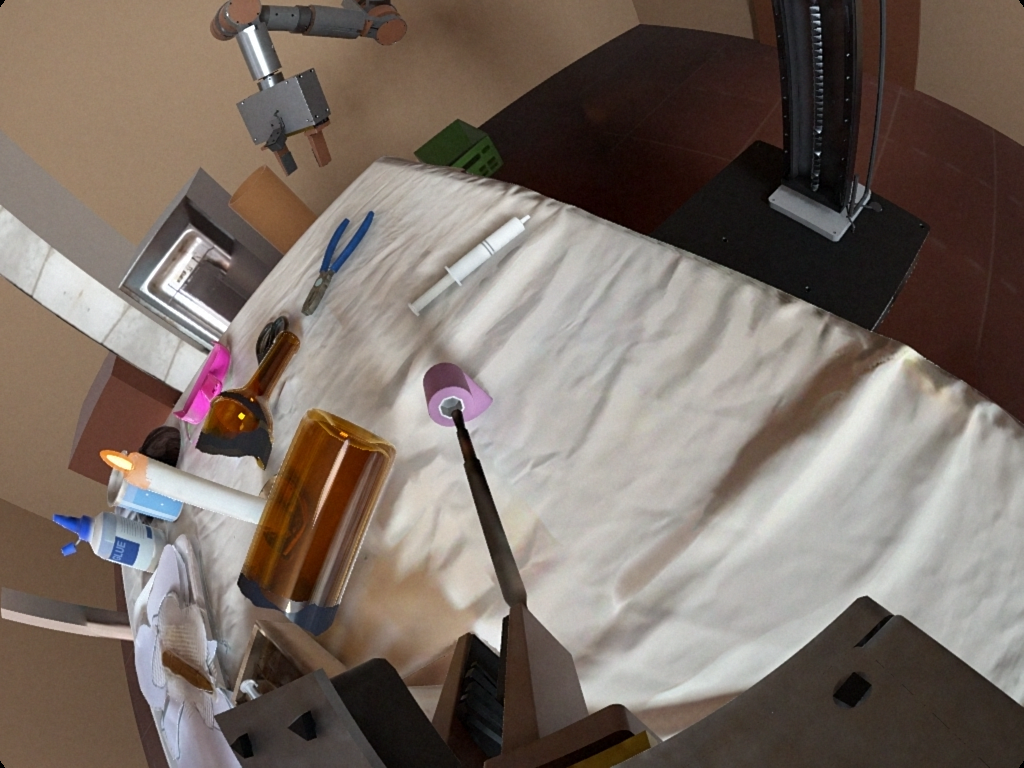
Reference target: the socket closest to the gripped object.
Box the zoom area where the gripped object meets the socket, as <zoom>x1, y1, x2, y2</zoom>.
<zoom>400, 380, 500, 480</zoom>
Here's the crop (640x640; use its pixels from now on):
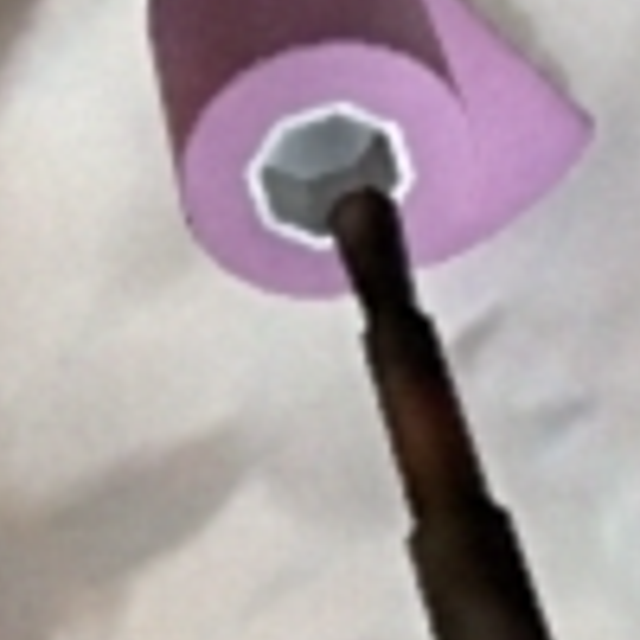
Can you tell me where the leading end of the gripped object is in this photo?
(362, 213)
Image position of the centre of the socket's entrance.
(330, 176)
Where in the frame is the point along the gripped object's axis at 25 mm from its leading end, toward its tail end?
(410, 374)
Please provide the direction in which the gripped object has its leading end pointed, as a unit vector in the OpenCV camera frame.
[-0.26, -0.47, 0.84]
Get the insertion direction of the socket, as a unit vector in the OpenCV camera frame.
[-0.27, -0.48, 0.84]
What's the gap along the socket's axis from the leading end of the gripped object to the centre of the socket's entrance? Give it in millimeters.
3.7 mm
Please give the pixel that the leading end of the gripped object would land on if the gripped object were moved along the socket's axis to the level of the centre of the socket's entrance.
(355, 191)
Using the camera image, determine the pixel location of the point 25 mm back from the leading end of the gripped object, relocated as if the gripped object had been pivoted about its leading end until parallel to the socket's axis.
(413, 376)
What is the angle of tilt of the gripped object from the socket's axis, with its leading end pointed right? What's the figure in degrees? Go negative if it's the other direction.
0
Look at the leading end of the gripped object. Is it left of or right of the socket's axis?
Right
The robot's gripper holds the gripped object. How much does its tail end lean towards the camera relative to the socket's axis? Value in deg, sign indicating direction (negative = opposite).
0
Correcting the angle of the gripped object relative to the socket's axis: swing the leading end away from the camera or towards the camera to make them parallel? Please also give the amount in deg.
0 deg
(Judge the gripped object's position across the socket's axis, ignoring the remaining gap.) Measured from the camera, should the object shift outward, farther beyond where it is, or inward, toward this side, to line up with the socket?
Inward
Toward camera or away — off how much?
2.3 mm away from the camera.
